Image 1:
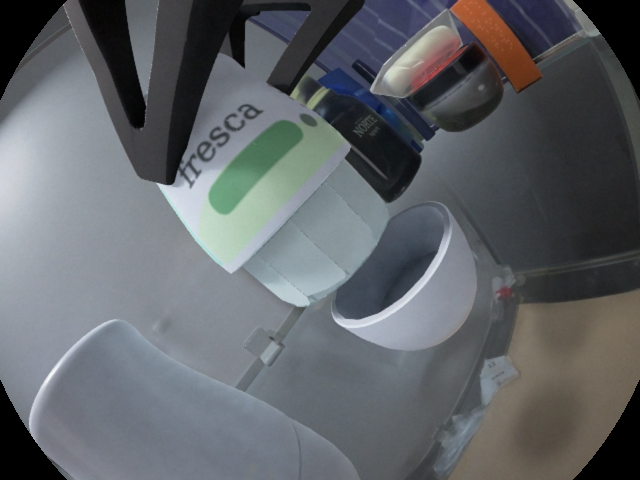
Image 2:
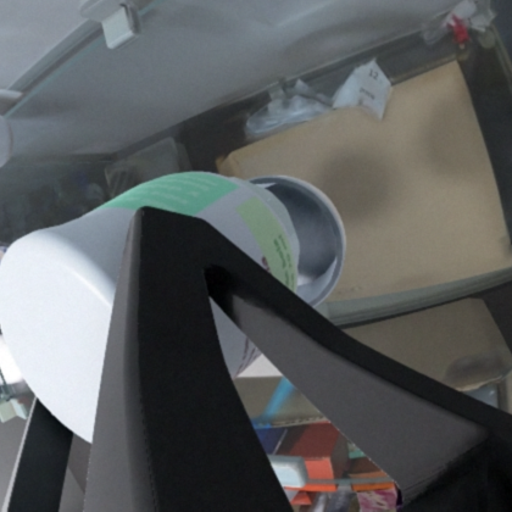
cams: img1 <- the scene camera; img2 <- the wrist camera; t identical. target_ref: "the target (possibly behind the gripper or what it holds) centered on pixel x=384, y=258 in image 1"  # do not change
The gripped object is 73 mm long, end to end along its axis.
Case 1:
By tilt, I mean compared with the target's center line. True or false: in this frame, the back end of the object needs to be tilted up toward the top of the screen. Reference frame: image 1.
False
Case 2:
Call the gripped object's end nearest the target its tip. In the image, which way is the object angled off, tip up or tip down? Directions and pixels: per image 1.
Tip down
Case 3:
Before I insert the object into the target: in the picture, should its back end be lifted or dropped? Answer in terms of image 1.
Dropped
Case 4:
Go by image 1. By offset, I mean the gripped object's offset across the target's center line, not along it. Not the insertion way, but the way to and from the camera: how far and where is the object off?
3.0 mm too far from the camera
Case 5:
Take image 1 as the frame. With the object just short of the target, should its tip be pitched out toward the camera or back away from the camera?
Out toward the camera
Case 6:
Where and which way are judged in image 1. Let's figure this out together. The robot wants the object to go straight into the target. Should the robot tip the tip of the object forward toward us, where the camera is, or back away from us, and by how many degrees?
Forward toward us, 2.6 degrees.
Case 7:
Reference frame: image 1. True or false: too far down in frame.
True
